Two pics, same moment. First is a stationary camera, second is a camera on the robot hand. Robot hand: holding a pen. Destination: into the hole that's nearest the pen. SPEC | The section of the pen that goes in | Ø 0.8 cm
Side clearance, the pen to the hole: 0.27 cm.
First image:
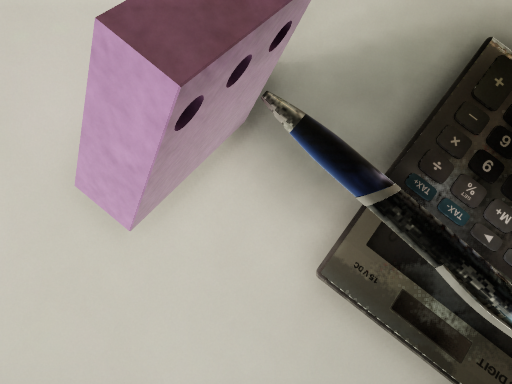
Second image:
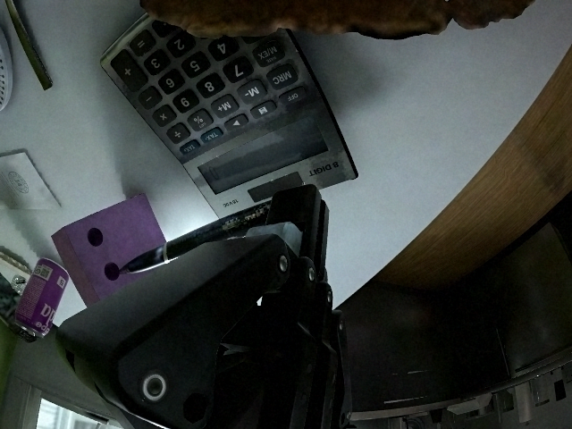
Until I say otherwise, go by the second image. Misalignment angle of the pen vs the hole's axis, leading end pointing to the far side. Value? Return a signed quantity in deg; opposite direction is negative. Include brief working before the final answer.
If it were straight, the pen would be seen about 33° from end-on
It's seen about 38° from end-on
Its tail end leans 38 - 33 = 5° to the far side, so its leading end points to the near side
Answer: -5
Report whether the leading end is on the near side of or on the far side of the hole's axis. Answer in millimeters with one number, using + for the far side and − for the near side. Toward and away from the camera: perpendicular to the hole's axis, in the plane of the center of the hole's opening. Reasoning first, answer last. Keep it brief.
The second image: leading end at (120, 272), hole at (112, 271)
The first image: leading end at (263, 94), hole at (239, 71)
Let g be the gap along the axis, d the offset away from the second image's camera, and s the offset downward in the second image
s ≈ 2.0 mm
In the second image it looks 5.8 mm out along the axis: 0.52 g + 0.85 d - 0.01 s = 5.8
In the first image it looks 10.7 mm out along the axis: 0.98 g + 0.11 d - 0.19 s = 10.7
Solving: g = 11.3 mm, d = -0.1 mm
Answer: -0.1
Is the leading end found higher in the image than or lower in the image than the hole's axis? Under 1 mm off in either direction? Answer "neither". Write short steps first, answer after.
Leading end at (120, 272), hole at (112, 271)
Gap along the axis ≈ 11.4 mm
Pushed straight in, it lands at (112, 274)
Its miss has a component of 2.8 px toward the bottom of the picture
Scale that way ≈ 1.41 px/mm
Offset = 2.8 / 1.41 = 2.0 mm
Answer: lower
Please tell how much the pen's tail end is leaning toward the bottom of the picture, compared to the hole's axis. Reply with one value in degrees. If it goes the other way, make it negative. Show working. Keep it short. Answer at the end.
Leading end at (120, 272)
50 mm back along its center line: (168, 252)
If it were straight, that would be at (165, 259)
The difference has a component of 6.1 px toward the top of the picture
At about 1.75 px/mm, that's 6.1 / 1.75 = 3.5 mm
Its tail end leans asin(3.5 / 50) = 4° that way, so its leading end points toward the bottom of the picture
Answer: -4
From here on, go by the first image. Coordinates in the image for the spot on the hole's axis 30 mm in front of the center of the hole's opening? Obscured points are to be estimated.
(310, 128)
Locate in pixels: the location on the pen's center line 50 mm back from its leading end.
(378, 193)
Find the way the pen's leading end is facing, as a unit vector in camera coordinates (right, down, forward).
[-0.76, -0.65, -0.06]
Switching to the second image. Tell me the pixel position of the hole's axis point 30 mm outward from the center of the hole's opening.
(134, 265)
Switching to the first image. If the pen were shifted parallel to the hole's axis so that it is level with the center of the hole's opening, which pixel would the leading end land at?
(236, 72)
